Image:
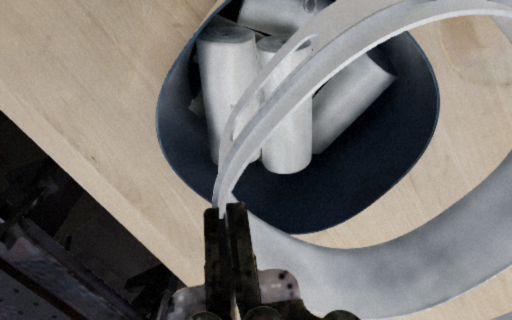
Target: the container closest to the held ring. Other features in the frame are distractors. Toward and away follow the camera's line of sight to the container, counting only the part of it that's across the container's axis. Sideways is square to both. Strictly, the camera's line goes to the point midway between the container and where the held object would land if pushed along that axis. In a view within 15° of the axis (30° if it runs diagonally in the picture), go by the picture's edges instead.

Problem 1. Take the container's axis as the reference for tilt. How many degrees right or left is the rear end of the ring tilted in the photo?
2° right.

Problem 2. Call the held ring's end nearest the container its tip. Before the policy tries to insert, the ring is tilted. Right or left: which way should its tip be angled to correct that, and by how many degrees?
Right, 2 degrees

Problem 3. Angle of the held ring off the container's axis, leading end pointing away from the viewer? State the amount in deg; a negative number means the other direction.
-9

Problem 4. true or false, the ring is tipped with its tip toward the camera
true

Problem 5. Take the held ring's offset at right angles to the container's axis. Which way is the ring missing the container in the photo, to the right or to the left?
It's missing it to the right.

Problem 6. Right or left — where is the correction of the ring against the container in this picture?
Left

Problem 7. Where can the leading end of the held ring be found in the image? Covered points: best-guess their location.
x=375, y=146

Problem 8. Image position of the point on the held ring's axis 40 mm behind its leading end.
x=415, y=210

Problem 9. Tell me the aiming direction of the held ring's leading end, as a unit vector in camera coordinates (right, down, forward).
[-0.11, -0.60, 0.79]

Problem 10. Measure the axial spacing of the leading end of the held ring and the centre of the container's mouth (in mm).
30.6 mm

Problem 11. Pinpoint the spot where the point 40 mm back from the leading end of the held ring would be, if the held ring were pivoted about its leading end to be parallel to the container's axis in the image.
x=406, y=199

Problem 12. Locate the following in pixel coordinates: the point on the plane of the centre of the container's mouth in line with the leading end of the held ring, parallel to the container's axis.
x=358, y=117

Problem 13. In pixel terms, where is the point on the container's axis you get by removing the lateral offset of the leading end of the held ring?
x=302, y=155

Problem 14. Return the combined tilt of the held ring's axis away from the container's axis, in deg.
9°
